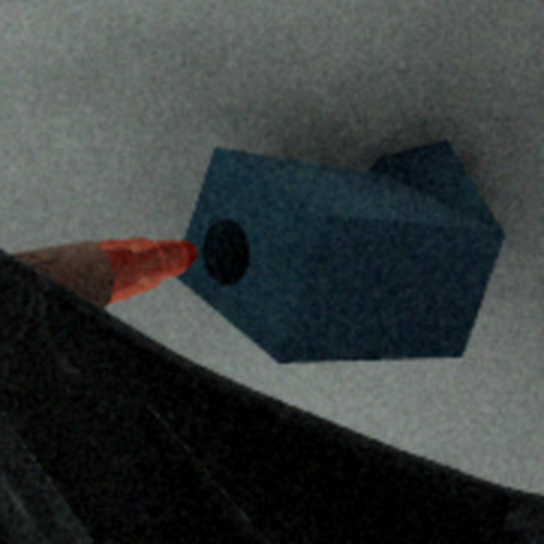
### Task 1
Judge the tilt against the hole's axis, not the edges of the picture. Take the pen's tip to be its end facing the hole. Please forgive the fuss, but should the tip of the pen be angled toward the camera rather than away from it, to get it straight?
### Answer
Yes

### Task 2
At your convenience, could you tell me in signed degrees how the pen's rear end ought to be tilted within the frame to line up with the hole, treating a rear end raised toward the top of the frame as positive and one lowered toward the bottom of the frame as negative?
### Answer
+10.1°

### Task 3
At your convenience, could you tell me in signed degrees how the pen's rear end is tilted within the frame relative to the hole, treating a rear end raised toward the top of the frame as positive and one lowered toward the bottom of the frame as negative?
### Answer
-10.1°
